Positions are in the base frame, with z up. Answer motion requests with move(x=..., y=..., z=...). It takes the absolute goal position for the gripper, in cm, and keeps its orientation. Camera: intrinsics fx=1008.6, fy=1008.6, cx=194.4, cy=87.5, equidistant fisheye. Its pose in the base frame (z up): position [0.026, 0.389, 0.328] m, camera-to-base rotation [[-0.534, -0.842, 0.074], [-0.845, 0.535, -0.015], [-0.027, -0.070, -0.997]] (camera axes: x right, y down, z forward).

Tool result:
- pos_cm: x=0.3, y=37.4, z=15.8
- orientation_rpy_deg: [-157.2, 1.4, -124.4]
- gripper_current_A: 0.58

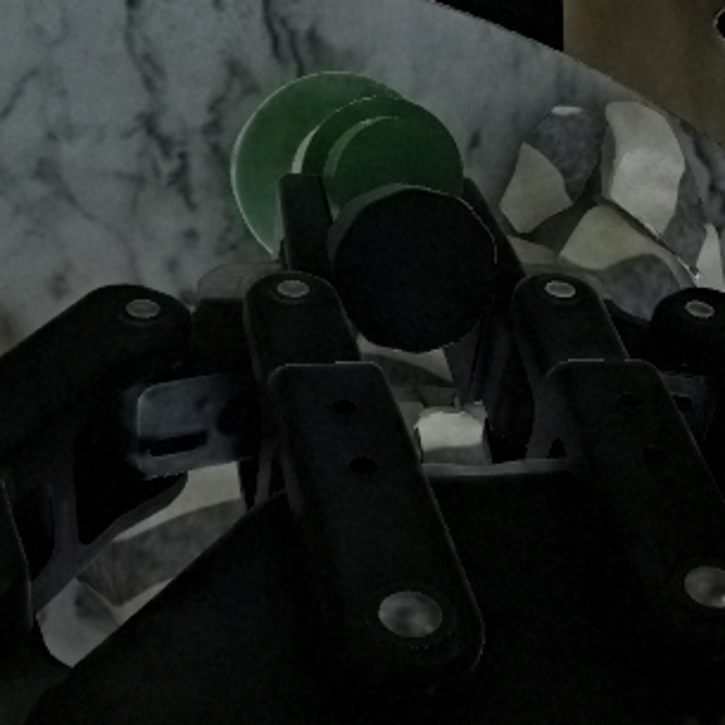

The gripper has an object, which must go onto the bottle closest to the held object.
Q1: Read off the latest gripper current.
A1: 0.58 A
